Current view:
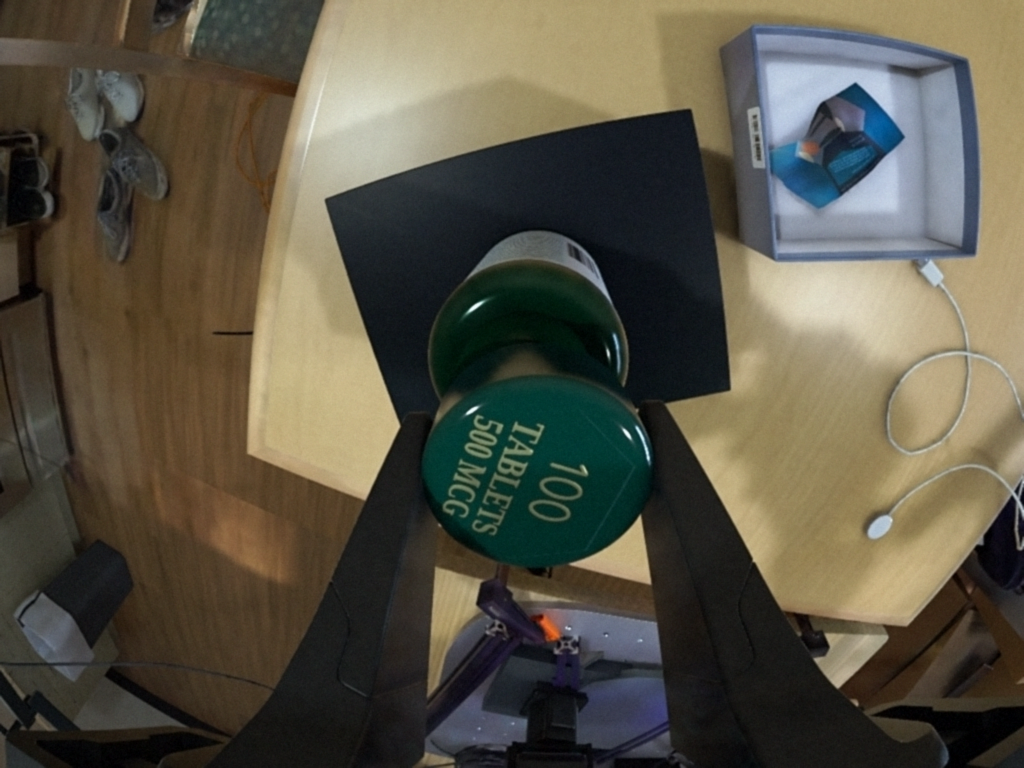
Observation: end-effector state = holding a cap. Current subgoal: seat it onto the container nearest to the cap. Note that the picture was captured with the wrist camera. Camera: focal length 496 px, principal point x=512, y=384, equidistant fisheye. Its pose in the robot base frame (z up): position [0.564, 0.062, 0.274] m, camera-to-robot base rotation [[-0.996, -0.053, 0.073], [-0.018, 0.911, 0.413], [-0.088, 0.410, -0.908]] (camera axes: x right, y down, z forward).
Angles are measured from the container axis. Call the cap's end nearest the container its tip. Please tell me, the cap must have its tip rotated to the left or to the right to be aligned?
To the right.
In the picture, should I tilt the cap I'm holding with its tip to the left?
No
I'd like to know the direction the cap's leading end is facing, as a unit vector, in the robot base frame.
[0.07, 0.00, -1.00]
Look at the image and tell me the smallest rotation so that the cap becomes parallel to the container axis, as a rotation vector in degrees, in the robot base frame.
[0, 4, 0]
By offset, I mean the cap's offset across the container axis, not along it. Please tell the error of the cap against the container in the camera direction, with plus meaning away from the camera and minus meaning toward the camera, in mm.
+2.8 mm
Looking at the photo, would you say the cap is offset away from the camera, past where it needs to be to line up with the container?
Yes
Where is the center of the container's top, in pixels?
x=519, y=411
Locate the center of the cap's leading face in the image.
x=536, y=436
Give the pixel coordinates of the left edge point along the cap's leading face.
x=436, y=426
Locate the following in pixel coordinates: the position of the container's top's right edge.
x=595, y=420
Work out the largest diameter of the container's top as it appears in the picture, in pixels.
154
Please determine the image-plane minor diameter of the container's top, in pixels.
135
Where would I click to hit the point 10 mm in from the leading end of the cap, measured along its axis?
x=537, y=464
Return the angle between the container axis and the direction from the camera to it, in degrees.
28
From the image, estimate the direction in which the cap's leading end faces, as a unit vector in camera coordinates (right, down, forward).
[0.02, -0.41, 0.91]
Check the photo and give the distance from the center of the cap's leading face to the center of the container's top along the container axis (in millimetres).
4.2
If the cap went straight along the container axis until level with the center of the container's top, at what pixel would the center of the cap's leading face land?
x=537, y=425
